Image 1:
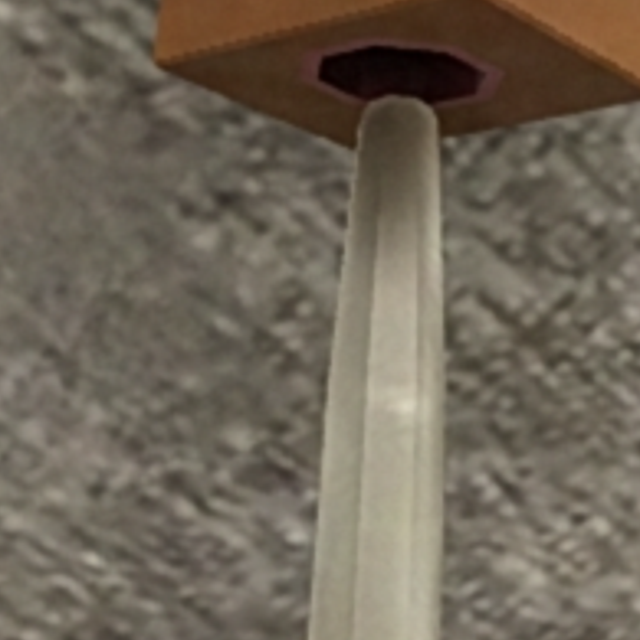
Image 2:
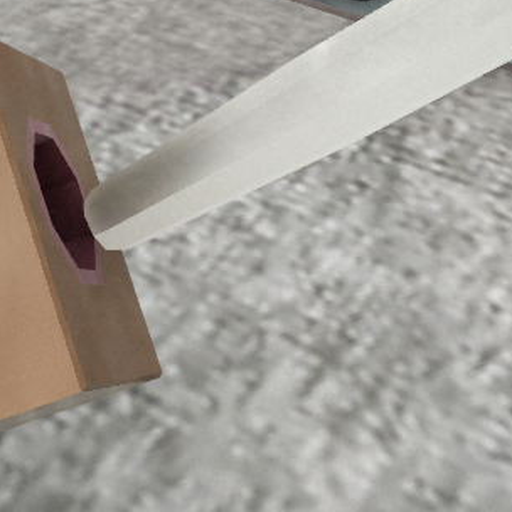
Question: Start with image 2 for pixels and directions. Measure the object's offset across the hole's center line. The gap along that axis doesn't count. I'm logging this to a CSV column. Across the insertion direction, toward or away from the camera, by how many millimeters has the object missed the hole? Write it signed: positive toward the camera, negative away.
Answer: -3.2
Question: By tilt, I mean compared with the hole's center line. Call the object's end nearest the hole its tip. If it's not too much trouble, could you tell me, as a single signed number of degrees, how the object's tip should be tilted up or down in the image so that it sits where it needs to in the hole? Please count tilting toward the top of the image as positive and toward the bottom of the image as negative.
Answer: +8.4°
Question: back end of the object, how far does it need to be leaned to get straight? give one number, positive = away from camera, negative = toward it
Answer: +6.1°
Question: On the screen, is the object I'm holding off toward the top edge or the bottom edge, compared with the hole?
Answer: bottom
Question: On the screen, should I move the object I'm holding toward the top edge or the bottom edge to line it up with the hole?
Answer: top
